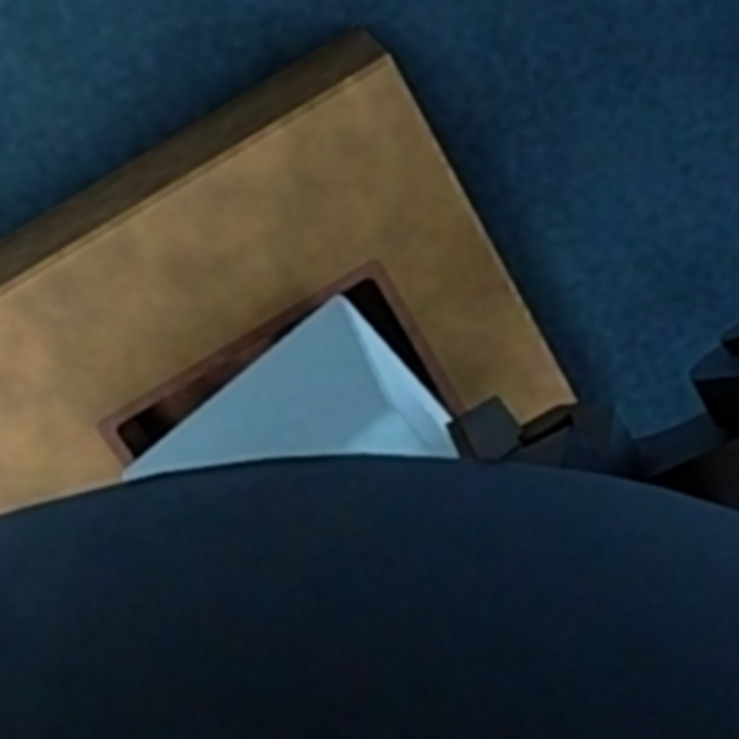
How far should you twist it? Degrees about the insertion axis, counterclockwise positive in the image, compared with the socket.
-10
